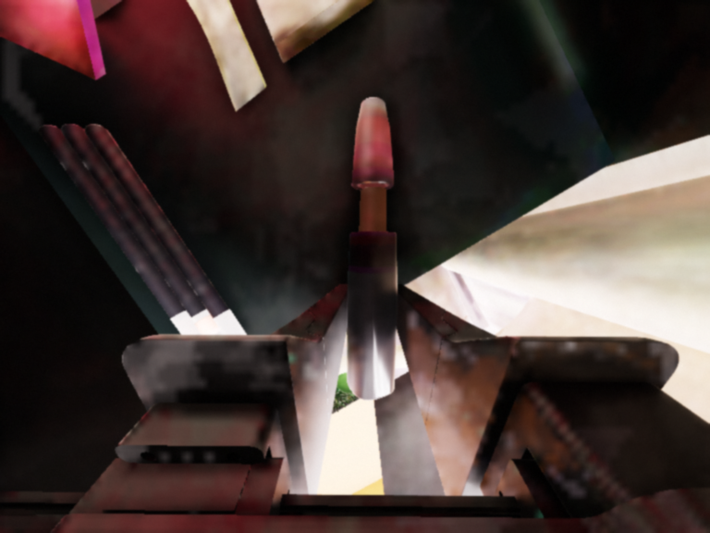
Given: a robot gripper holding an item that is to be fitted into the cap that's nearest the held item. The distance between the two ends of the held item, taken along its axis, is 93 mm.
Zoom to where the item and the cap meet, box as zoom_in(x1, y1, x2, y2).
zoom_in(310, 150, 430, 270)
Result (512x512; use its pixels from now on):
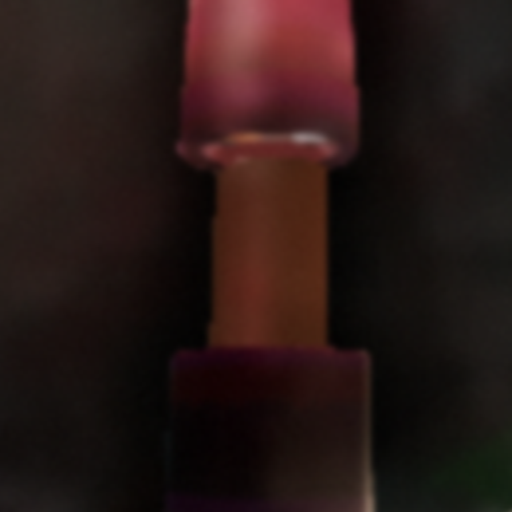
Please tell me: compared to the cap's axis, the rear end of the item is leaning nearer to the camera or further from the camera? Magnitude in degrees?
1° nearer
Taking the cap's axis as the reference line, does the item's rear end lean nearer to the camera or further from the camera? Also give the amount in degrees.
1° nearer
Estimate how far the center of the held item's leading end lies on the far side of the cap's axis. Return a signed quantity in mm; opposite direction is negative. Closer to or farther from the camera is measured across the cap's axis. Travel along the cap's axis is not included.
-1.7
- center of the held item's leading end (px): [271, 169]
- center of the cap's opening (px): [268, 156]
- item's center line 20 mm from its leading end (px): [269, 360]
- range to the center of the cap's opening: 10.6 cm
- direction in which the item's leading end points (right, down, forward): [0.01, -1.00, -0.08]
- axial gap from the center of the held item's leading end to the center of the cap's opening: 1.8 mm
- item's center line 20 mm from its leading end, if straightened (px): [269, 361]
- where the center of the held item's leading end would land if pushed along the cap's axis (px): [271, 151]
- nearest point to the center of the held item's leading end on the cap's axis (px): [268, 173]
